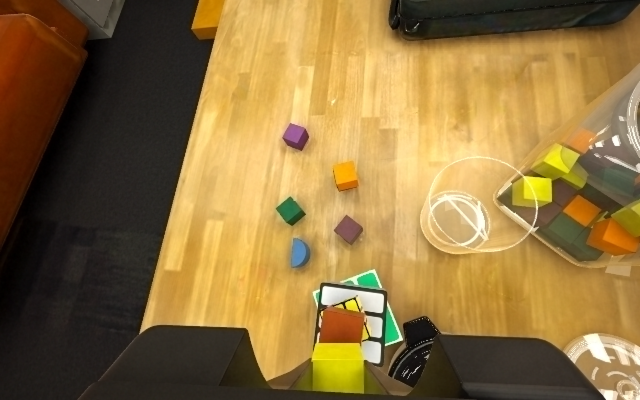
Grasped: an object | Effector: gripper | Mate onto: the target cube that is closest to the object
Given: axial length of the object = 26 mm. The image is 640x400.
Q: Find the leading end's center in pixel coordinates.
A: [338, 367]

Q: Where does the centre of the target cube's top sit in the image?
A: [340, 336]

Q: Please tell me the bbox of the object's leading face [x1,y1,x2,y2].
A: [315, 342, 361, 392]

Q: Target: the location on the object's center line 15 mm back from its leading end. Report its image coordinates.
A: [338, 378]

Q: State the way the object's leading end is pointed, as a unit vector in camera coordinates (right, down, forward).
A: [0.06, 0.19, 0.98]

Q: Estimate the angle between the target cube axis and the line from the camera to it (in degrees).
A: 13 deg

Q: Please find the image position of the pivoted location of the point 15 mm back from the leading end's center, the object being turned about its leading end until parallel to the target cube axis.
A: [334, 376]

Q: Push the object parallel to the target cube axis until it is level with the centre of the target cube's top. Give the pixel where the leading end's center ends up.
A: [339, 363]

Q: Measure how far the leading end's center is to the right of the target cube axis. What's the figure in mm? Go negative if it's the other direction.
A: 0

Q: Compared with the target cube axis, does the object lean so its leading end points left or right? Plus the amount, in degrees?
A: Left, 8 deg

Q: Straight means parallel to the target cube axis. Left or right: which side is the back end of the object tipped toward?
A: Right

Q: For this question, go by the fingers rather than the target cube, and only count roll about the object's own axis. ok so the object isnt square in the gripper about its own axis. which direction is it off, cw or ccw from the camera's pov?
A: ccw

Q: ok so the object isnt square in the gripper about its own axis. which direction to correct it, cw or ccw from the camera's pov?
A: cw

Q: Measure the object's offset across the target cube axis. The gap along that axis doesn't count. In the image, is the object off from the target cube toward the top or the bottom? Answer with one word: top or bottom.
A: bottom

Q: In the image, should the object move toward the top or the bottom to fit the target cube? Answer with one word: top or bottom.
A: top

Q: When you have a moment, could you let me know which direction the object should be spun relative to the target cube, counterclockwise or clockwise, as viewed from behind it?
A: Clockwise

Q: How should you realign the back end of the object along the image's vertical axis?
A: Tilt it up

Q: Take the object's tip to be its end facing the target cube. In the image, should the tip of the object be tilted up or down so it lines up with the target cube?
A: down
